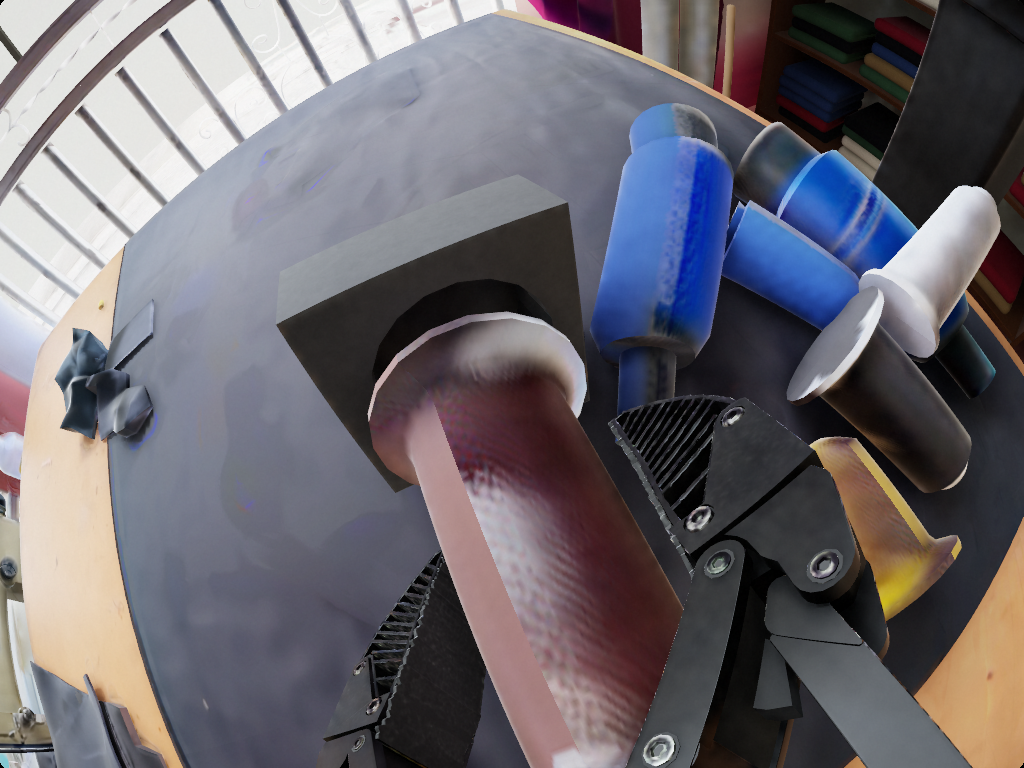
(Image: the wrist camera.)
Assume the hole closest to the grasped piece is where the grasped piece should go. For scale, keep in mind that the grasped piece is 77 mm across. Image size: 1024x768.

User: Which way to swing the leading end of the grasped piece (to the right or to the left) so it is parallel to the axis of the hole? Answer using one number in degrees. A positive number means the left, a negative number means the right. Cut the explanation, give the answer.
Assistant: 4.0

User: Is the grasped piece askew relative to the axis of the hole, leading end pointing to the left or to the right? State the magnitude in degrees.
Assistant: Right, 4.0°

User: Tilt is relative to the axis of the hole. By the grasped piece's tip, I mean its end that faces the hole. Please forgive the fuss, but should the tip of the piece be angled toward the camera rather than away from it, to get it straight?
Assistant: Yes

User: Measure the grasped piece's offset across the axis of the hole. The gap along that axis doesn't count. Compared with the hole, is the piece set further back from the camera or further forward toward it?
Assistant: Further forward

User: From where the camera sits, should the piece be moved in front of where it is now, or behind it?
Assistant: behind

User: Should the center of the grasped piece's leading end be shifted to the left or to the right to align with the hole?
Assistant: Right

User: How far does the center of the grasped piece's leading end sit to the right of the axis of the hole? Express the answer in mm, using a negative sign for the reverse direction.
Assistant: -3.9

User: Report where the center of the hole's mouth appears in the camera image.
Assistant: (468, 367)

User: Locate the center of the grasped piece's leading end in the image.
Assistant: (480, 410)

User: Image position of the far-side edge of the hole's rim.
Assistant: (498, 422)

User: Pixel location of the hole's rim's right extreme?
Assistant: (552, 321)

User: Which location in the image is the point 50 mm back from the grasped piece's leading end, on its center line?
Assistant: (532, 528)

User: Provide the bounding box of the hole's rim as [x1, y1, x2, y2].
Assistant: [372, 279, 555, 437]

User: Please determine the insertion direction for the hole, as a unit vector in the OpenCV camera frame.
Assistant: [-0.40, -0.61, 0.68]

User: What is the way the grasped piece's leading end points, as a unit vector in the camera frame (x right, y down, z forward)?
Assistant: [-0.33, -0.61, 0.72]

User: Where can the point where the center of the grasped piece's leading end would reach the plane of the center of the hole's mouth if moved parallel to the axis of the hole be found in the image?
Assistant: (454, 363)

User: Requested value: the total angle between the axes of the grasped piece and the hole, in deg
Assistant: 4.8°
